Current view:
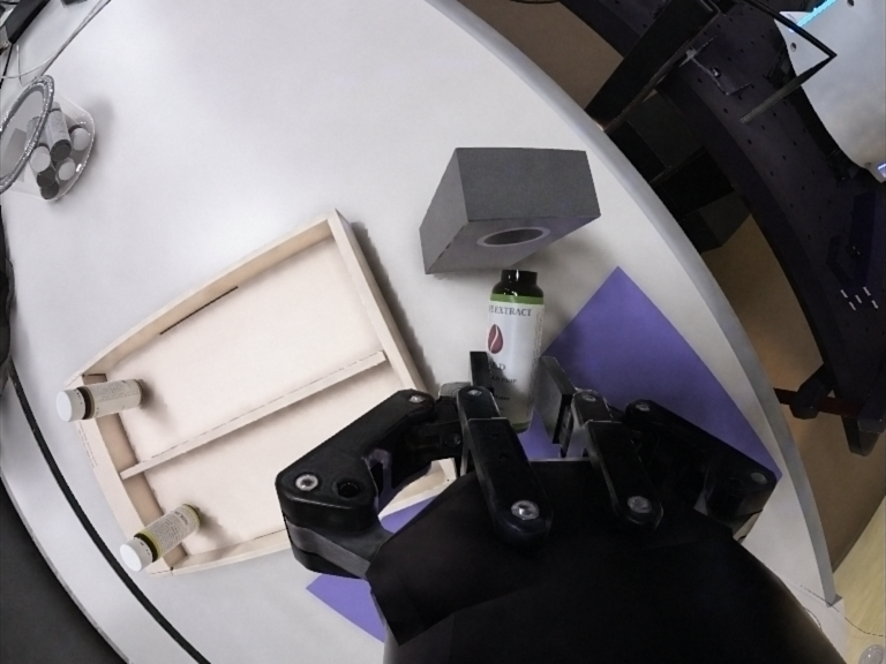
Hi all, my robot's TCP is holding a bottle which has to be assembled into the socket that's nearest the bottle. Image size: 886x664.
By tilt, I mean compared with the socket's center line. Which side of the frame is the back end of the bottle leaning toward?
Left
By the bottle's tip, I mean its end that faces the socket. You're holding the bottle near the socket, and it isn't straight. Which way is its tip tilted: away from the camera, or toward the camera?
toward
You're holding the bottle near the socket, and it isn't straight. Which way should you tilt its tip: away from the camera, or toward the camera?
away
